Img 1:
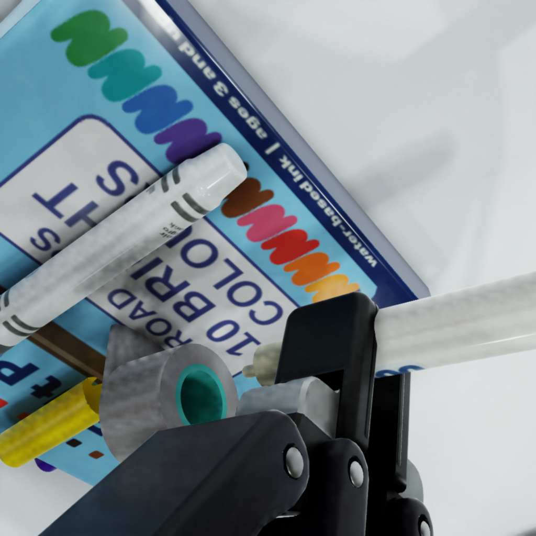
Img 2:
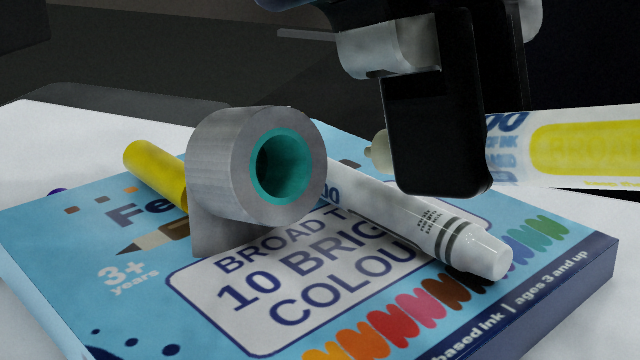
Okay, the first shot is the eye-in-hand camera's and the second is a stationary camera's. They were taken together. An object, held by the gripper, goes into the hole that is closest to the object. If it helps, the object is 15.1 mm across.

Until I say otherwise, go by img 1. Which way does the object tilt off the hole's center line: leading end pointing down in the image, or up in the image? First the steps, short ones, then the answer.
Leading end at (243, 372)
50 mm back along its center line: (419, 334)
If it were straight, that would be at (418, 326)
The difference has a component of 8.7 px down in the image
At about 4.6 px/mm, that's 8.7 / 4.6 = 1.9 mm
Its rear end leans asin(1.9 / 50) = 2° that way, so its leading end points up in the image
Answer: Up
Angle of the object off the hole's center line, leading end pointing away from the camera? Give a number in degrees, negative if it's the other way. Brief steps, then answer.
If it were straight, the object would be seen about 53° from end-on
It's seen about 52° from end-on
Its rear end leans 53 - 52 = 1° towards the camera, so its leading end points away from the camera
Answer: 1
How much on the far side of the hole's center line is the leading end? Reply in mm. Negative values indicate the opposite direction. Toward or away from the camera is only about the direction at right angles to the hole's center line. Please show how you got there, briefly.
Img 1: leading end at (243, 372), hole at (202, 400)
Img 2: leading end at (365, 152), hole at (282, 166)
Let g be the gap along the axis, d the offset away from img 1's camera, and s the offset downward in img 1
s ≈ -4.7 mm
In img 1 it looks 12.0 mm out along the axis: 0.75 g + 0.66 d + 0.01 s = 12.0
In img 2 it looks 21.6 mm out along the axis: 0.6 g - 0.44 d - 0.67 s = 21.6
Solving: g = 24.1 mm, d = -9.1 mm
Answer: -9.1
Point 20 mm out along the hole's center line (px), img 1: (255, 387)
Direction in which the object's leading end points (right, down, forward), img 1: [-0.79, 0.26, 0.55]
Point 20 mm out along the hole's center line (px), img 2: (328, 169)
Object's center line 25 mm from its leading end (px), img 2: (440, 150)
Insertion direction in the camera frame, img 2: [-0.64, -0.06, 0.76]
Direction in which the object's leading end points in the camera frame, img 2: [-0.63, -0.02, 0.78]
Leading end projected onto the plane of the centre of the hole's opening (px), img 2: (307, 150)
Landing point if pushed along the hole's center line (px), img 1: (177, 390)
